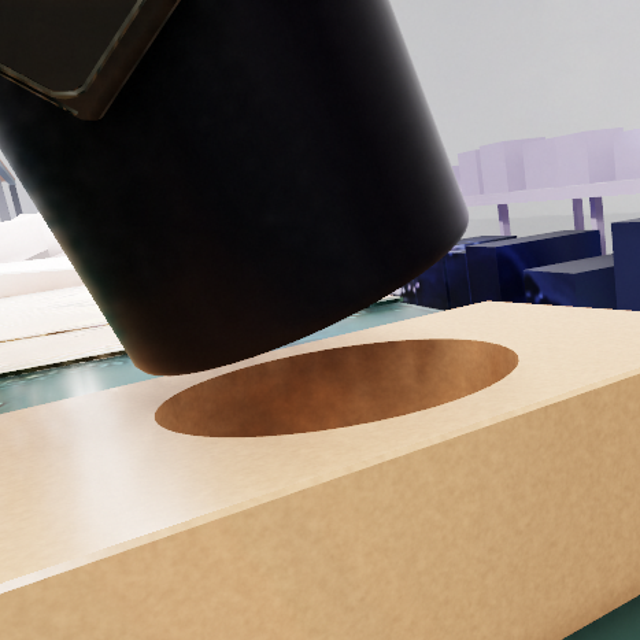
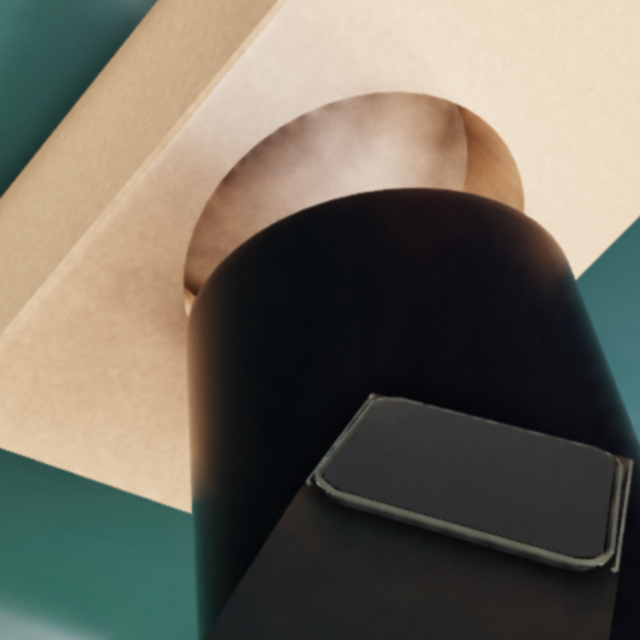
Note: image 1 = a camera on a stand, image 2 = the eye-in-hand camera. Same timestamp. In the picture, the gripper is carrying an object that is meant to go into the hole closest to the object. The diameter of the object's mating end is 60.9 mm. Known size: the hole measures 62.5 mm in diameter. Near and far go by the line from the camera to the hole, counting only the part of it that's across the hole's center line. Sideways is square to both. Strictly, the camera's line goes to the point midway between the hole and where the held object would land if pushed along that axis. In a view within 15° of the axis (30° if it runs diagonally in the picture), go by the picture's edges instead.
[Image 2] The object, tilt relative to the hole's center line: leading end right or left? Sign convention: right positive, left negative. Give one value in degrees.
16
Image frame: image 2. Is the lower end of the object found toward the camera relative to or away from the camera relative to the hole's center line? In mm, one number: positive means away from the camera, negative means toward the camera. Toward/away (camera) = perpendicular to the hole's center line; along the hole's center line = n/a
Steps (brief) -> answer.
Image 2: leading end at (381, 325), hole at (363, 260)
Image 1: leading end at (304, 282), hole at (341, 378)
Let g be the gap along the axis, d the offset away from image 2's camera, and s the offset to the right in image 2
s ≈ -3.3 mm
In image 2 it looks 10.1 mm out along the axis: 0.65 g + 0.76 d + 0.01 s = 10.1
In image 1 it looks 17.2 mm out along the axis: 0.98 g - 0.21 d + 0.03 s = 17.2
Solving: g = 17.3 mm, d = -1.5 mm
=> -1.5
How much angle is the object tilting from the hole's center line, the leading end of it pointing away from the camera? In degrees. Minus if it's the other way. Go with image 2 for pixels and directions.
-7
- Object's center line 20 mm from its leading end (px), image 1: (249, 170)
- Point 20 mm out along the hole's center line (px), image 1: (322, 264)
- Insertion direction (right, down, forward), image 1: [0.12, 0.96, 0.26]
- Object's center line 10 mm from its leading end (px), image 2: (392, 377)
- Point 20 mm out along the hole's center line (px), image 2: (409, 329)
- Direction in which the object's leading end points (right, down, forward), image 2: [-0.15, -0.75, 0.65]
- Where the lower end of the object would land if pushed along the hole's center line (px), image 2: (343, 264)
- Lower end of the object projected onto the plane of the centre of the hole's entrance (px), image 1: (321, 380)
